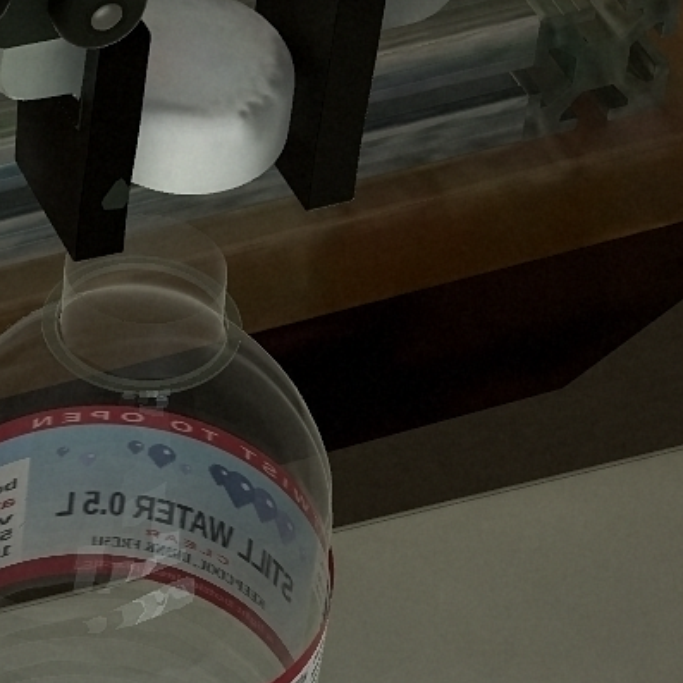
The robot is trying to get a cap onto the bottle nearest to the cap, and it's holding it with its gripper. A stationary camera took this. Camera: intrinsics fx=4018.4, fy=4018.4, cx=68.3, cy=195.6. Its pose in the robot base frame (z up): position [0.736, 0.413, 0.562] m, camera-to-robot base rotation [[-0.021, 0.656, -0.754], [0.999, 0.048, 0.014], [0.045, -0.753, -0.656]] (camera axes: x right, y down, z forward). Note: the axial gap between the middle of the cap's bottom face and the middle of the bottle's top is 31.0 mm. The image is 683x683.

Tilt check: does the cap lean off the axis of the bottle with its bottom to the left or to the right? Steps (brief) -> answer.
Bottom at [180, 119]
10 mm back along its center line: [188, 64]
If it were straight, that would be at [184, 59]
The difference has a component of 4.0 px to the right
At about 7.74 px/mm, that's 4.0 / 7.74 = 0.5 mm
Its rear end leans asin(0.5 / 10) = 3° that way, so its bottom points to the left
Answer: left
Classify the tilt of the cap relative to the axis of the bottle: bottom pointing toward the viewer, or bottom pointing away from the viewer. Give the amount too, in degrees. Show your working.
Bottom at [180, 119]
10 mm back along its center line: [188, 64]
If it were straight, that would be at [184, 59]
The difference has a component of 4.0 px toward the viewer
At about 4.87 px/mm, that's 4.0 / 4.87 = 0.8 mm
Its rear end leans asin(0.8 / 10) = 5° that way, so its bottom points away from the viewer
Answer: 5 degrees away
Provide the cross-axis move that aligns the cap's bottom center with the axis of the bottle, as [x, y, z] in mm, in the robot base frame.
[-5.0, -2.7, 0.0]
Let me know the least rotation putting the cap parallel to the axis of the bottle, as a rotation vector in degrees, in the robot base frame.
[3, -5, 0]
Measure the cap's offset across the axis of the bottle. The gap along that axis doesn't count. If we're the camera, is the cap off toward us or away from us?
toward us
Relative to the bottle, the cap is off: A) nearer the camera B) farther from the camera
A
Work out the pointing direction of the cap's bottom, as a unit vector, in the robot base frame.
[-0.08, -0.05, -1.00]
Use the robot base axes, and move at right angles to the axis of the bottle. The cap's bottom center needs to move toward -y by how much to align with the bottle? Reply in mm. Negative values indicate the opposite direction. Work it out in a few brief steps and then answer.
Move to the right ≈ -3.0 mm, along [0.05, 1.00, 0.00]
Move away from the viewer ≈ 4.8 mm, along [-1.00, 0.05, 0.00]
y: -3.0 × 1.0 + 4.8 × 0.05 = -2.8 mm
Answer: 2.8
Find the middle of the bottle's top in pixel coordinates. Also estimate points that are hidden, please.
[145, 268]
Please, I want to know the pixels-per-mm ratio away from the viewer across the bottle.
4.9
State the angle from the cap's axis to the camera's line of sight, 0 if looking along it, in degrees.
46
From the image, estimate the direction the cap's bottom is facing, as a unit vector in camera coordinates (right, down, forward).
[-0.09, 0.69, 0.72]
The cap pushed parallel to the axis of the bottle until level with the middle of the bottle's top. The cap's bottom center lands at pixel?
[165, 293]
